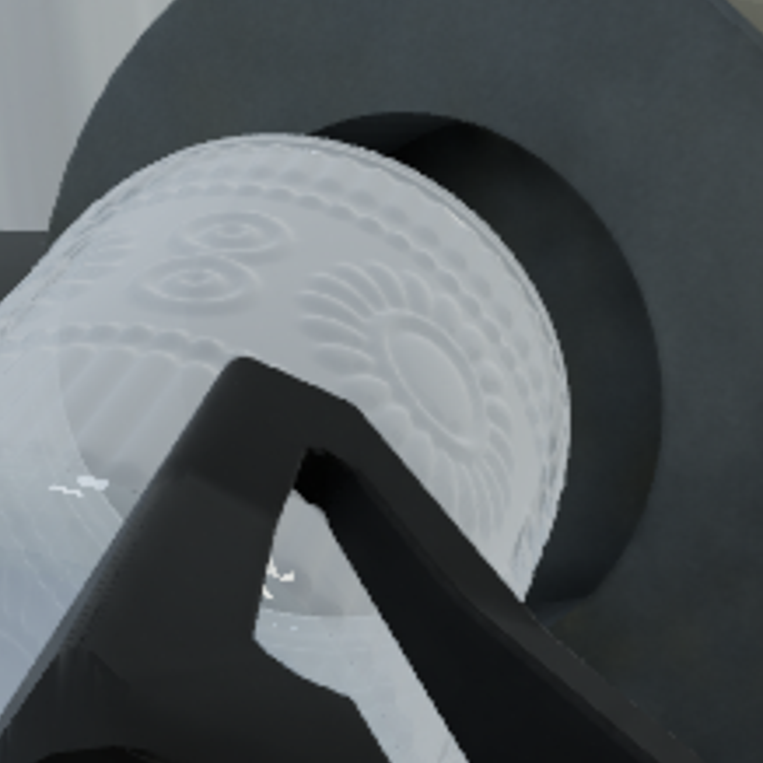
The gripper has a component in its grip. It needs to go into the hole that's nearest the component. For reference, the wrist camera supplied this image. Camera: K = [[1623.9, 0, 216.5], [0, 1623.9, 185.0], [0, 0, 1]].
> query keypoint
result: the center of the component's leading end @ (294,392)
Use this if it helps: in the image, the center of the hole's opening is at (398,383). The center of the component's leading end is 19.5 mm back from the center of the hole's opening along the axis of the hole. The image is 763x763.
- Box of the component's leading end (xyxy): [45, 131, 570, 628]
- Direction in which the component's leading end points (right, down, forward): [0.29, -0.30, 0.91]
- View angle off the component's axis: 29 deg
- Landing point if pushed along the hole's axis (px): (363,376)

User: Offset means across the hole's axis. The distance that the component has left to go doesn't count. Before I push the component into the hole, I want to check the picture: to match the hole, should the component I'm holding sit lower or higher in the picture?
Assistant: lower

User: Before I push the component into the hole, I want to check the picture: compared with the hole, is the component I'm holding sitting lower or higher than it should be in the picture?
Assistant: higher

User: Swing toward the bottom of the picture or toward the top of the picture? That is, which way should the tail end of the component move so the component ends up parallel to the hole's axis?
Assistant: Up

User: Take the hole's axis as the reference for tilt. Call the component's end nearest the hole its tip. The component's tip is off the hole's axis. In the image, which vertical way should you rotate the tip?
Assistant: Down

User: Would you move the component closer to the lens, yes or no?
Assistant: Yes

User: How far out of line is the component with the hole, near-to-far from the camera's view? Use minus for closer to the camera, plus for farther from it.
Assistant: +6 mm

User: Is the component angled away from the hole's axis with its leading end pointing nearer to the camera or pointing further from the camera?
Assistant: Further

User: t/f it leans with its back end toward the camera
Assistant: true
